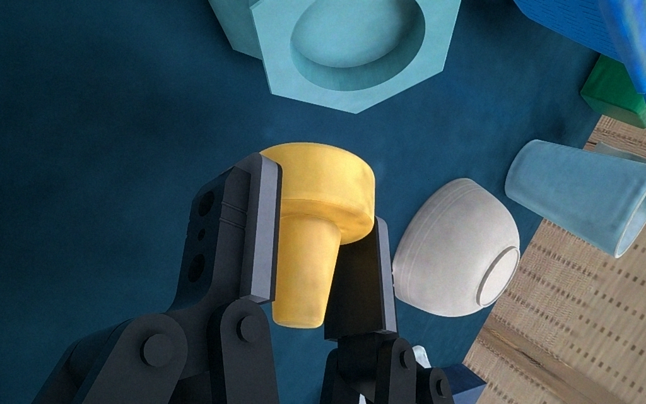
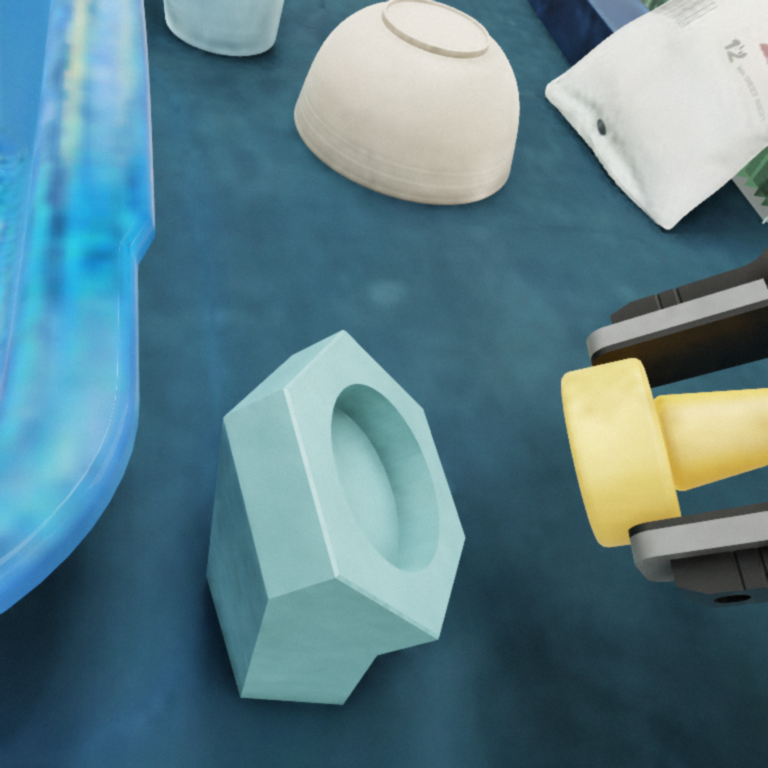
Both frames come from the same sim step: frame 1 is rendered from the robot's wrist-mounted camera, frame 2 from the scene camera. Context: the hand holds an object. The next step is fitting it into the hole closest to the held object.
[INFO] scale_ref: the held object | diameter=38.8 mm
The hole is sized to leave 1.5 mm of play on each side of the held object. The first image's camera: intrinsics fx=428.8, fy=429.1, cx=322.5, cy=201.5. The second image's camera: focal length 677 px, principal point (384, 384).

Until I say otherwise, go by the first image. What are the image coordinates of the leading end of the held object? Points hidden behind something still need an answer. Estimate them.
(311, 174)

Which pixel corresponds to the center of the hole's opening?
(357, 44)

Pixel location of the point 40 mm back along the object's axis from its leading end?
(299, 305)

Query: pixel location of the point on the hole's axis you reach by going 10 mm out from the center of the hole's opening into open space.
(362, 68)

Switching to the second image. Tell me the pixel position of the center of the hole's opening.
(389, 474)

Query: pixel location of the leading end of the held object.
(580, 459)

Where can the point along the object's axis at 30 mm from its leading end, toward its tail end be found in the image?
(727, 432)

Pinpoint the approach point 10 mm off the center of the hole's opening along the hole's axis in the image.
(430, 458)

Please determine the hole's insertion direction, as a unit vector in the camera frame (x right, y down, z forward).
[-0.83, 0.38, 0.41]

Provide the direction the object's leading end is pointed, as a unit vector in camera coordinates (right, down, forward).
[-0.92, 0.22, 0.32]

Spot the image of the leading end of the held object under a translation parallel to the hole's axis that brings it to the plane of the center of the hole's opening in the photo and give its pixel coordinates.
(446, 505)

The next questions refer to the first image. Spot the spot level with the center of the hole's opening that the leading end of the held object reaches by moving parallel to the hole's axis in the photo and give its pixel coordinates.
(300, 89)

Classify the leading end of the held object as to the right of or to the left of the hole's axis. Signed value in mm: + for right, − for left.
-21

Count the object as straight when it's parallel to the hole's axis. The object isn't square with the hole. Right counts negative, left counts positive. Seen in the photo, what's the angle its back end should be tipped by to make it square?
-11°

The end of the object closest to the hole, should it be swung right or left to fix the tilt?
It should be swung left.

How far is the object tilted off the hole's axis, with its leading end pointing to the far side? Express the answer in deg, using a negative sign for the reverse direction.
-1

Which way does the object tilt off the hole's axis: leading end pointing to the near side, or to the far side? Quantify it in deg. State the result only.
near side, 1°

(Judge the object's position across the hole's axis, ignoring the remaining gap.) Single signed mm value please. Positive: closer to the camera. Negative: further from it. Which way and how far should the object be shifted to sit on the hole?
15

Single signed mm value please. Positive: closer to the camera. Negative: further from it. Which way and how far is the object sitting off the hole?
-15
